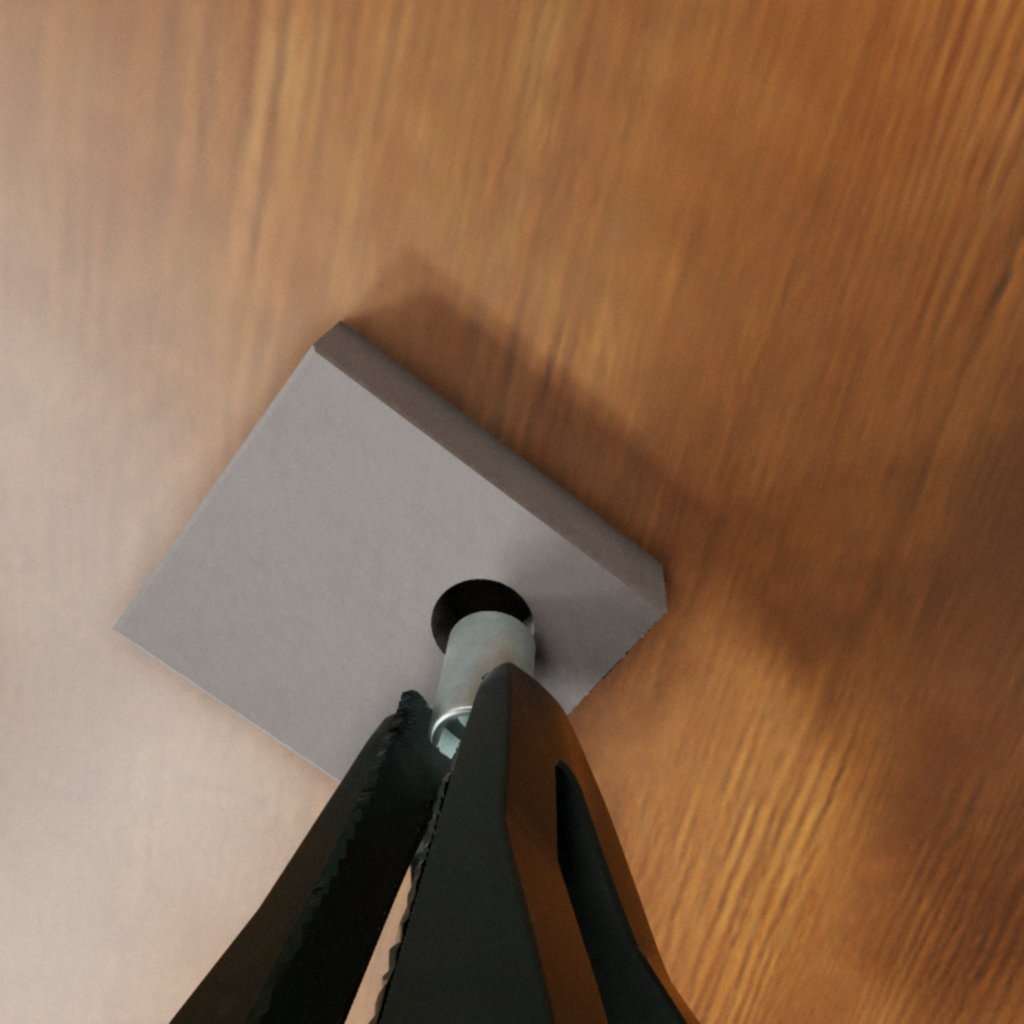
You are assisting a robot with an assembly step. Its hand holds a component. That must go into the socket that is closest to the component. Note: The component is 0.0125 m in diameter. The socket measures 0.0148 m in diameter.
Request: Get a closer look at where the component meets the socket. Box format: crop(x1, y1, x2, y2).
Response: crop(410, 530, 630, 750)
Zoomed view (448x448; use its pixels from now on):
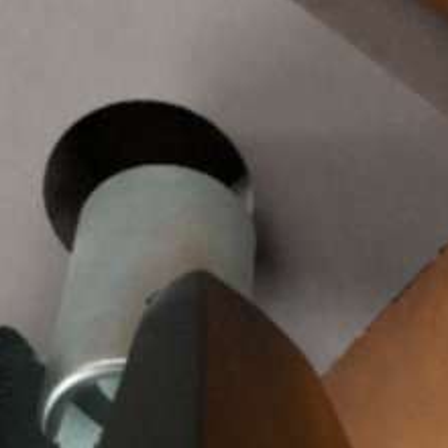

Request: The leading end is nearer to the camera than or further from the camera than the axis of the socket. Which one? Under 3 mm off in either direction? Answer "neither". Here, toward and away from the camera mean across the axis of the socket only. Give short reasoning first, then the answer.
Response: Leading end at [167, 232], socket at [147, 195]
Gap along the axis ≈ 1.8 mm
Pushed straight in, it lands at [170, 220]
Its miss has a component of 19.1 px further from the camera
Scale that way ≈ 12.59 px/mm
Offset = 19.1 / 12.59 = 1.5 mm
Final answer: neither

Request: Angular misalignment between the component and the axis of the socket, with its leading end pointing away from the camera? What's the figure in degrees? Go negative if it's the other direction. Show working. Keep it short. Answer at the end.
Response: Leading end at [167, 232]
10 mm back along its center line: [151, 326]
If it were straight, that would be at [152, 305]
The difference has a component of 21.9 px further from the camera
At about 13.21 px/mm, that's 21.9 / 13.21 = 1.7 mm
Its tail end leans asin(1.7 / 10) = 10° that way, so its leading end points nearer to the camera
Final answer: -10

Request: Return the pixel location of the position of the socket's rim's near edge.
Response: [167, 102]

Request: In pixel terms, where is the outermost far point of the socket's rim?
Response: [127, 285]

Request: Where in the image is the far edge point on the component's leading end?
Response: [152, 299]

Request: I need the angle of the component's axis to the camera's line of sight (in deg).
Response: 39

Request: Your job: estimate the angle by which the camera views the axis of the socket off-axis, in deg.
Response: 28

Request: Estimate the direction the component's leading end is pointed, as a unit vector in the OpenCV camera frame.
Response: [0.09, -0.51, 0.85]
